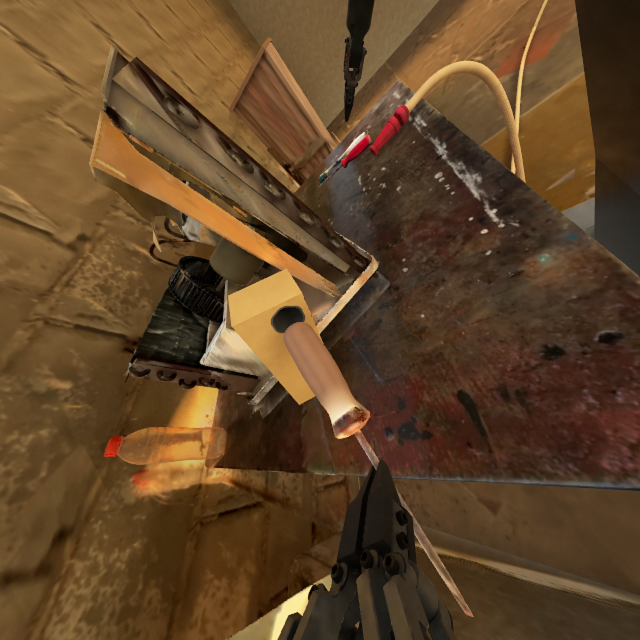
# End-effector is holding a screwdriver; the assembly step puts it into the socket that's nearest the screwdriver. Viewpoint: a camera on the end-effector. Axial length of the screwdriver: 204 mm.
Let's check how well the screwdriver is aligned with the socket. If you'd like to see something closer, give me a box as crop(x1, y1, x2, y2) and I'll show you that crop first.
crop(240, 290, 410, 460)
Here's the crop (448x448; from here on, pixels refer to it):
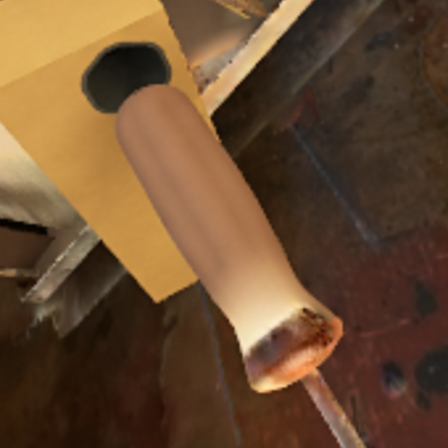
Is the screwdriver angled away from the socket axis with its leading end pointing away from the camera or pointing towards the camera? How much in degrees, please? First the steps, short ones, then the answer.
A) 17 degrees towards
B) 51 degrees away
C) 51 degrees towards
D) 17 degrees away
If it were straight, the screwdriver would be seen about 43° from end-on
It's seen about 60° from end-on
Its back end leans 60 - 43 = 17° away from the camera, so its leading end points towards the camera
Final answer: A
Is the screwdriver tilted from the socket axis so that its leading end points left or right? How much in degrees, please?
Left, 6 degrees
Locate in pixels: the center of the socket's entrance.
(127, 78)
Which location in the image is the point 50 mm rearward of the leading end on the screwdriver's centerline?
(211, 212)
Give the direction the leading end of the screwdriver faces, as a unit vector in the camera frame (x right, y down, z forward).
[-0.52, -0.72, 0.47]
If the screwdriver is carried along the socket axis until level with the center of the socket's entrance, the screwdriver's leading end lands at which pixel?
(130, 76)
